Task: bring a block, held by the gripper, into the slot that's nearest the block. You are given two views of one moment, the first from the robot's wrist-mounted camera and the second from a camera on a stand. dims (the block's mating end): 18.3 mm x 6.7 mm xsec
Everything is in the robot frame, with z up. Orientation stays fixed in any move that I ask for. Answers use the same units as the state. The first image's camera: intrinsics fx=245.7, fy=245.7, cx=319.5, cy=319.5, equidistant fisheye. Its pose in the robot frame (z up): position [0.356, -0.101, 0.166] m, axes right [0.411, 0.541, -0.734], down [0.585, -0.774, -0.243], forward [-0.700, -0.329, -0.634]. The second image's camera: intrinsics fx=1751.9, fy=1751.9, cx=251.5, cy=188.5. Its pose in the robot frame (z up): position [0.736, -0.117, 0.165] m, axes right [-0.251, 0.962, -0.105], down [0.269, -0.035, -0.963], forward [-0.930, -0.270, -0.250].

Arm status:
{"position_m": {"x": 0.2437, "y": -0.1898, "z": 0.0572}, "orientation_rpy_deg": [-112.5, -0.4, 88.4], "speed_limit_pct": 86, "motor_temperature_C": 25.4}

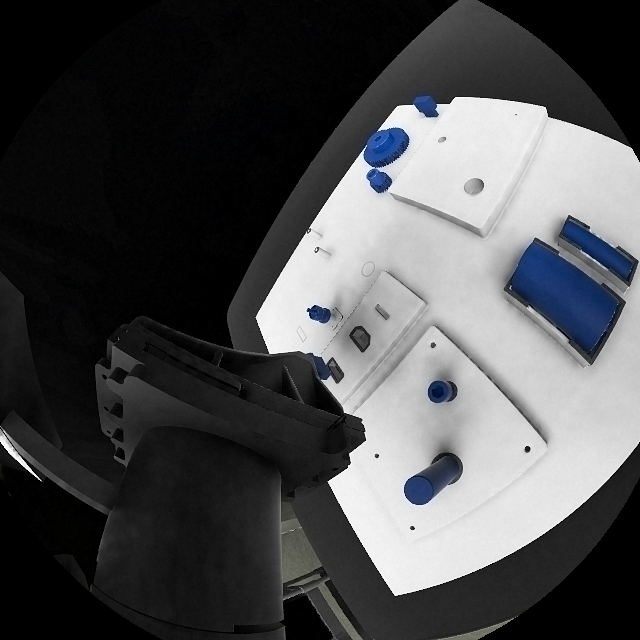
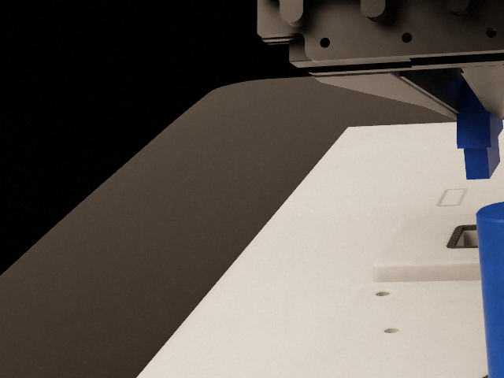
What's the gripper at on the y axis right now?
-0.1898 m

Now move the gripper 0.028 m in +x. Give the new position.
{"x": 0.2717, "y": -0.1898, "z": 0.0572}

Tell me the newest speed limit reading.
86%
